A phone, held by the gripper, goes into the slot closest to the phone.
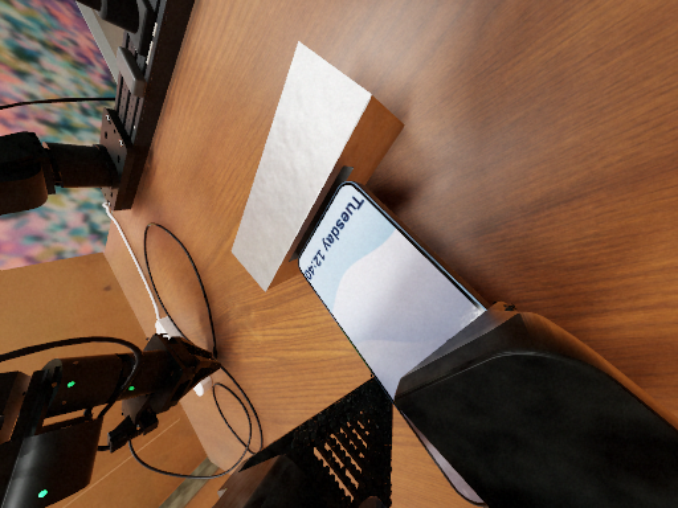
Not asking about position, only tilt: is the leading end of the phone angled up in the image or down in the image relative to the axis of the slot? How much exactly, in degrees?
up, 5°
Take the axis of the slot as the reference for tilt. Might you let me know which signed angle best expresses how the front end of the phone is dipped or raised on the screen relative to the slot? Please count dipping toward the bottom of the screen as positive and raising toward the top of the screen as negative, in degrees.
-5°
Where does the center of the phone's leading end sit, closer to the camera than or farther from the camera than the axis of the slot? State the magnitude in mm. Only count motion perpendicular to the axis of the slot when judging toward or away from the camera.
Unclear from this view: somewhere between 9.0 mm closer and 1.0 mm farther. A closer look or another angle would help.
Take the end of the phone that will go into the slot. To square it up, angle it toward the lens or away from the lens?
Toward the lens
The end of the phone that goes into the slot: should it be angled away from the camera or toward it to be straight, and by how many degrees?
Toward the camera, 9°
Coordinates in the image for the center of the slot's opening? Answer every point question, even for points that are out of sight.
(317, 220)
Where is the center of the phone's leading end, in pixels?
(320, 225)
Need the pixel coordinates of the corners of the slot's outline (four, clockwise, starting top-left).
(343, 165), (354, 167), (299, 257), (287, 262)
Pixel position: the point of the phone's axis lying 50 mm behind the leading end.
(368, 283)
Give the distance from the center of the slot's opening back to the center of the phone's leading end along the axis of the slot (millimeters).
4.5 mm
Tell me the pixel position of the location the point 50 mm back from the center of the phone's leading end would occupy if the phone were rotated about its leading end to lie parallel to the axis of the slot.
(375, 279)
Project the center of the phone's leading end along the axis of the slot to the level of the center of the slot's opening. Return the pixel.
(315, 220)
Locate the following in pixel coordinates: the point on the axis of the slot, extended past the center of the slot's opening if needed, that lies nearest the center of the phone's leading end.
(321, 225)
